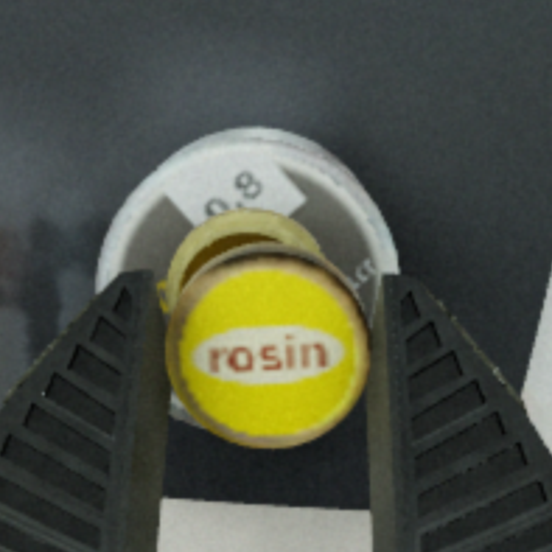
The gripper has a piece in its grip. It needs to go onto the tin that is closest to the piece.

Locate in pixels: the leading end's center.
(269, 339)
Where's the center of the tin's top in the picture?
(247, 302)
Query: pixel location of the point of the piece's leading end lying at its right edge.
(368, 339)
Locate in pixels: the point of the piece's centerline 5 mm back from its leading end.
(268, 349)
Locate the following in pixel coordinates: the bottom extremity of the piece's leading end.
(270, 430)
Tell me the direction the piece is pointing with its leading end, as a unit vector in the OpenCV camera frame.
[0.00, -0.26, 0.96]
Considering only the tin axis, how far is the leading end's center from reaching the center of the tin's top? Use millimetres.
Can't tell exactly from nearly end-on: about 9 to 25 mm. A look from the side would help.
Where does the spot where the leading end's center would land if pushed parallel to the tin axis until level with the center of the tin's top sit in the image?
(270, 305)
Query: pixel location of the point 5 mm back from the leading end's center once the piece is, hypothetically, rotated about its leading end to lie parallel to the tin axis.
(268, 349)
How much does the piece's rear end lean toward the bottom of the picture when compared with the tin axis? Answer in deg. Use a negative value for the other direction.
1
